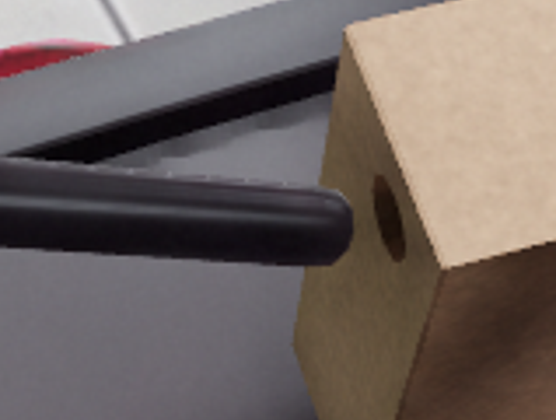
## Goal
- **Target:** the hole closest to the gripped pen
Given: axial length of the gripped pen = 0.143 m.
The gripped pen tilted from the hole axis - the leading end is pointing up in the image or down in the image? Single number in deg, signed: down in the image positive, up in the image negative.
16
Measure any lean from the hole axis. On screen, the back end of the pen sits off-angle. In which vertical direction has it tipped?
Up
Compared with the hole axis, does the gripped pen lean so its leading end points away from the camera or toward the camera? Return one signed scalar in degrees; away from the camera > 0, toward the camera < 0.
20
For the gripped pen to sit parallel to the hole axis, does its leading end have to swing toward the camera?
Yes
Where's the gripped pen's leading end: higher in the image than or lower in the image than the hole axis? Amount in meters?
Higher, 0.0005 m
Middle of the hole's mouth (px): (388, 219)
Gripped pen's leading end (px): (336, 227)
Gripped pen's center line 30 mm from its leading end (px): (75, 207)
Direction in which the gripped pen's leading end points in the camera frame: [0.87, 0.06, 0.48]
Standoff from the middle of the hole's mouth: 0.0059 m
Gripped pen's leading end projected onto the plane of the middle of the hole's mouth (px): (388, 214)
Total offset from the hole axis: 0.0007 m
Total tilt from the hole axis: 25 deg
